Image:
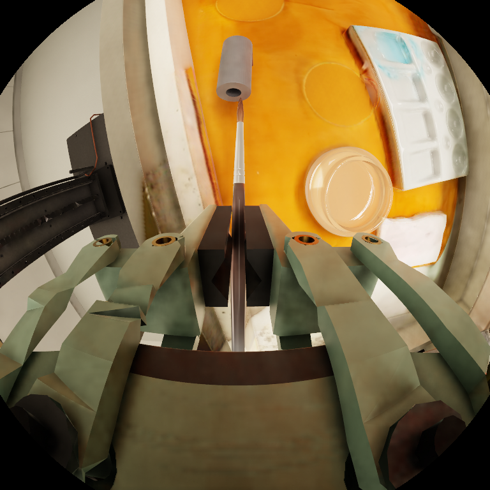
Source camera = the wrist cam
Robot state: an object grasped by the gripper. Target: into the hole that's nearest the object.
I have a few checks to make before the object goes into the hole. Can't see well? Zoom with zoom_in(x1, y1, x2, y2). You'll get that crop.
zoom_in(180, 60, 280, 160)
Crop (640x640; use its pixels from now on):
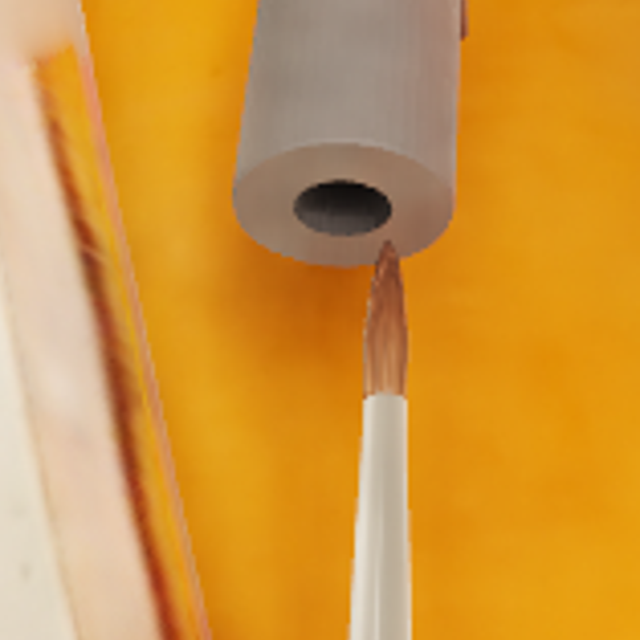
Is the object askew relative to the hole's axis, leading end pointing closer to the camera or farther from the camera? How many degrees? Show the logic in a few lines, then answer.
Leading end at (388, 240)
30 mm back along its center line: (382, 515)
If it were straight, that would be at (374, 511)
The difference has a component of 3.7 px farther from the camera
At about 4.66 px/mm, that's 3.7 / 4.66 = 0.8 mm
Its rear end leans asin(0.8 / 30) = 2° that way, so its leading end points closer to the camera
Answer: closer, 2°
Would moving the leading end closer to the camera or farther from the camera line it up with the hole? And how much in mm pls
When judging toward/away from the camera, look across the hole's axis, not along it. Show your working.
Leading end at (388, 240), hole at (342, 209)
Gap along the axis ≈ 1.8 mm
Pushed straight in, it lands at (389, 226)
Its miss has a component of 15.2 px farther from the camera
Scale that way ≈ 6.07 px/mm
Offset = 15.2 / 6.07 = 2.5 mm
Answer: closer, 2.5 mm
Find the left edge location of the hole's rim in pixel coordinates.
(293, 207)
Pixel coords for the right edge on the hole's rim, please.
(392, 211)
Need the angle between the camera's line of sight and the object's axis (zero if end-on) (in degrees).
55°
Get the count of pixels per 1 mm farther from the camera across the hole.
6.2
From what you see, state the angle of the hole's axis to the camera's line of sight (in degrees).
52°
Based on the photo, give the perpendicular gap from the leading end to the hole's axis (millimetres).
5.1 mm
